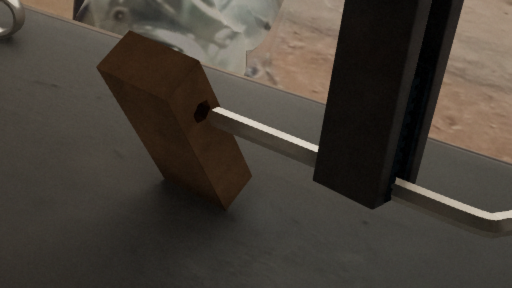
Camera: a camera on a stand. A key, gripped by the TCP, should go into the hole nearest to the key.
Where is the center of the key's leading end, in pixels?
(215, 116)
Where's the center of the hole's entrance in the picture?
(202, 111)
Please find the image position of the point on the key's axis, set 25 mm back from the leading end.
(268, 138)
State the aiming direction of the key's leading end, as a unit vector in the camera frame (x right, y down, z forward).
[-0.76, -0.32, 0.57]
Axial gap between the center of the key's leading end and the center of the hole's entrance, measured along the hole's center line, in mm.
5.7 mm
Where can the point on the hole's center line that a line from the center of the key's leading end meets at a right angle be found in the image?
(214, 117)
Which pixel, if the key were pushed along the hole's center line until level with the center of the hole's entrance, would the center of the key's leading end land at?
(203, 110)
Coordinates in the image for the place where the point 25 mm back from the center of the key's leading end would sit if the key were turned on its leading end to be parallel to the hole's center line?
(269, 142)
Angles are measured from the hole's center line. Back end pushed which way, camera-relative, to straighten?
Away from the camera.
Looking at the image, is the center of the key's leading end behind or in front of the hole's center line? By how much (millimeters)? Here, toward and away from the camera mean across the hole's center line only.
0.3 mm behind
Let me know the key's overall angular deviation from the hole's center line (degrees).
5
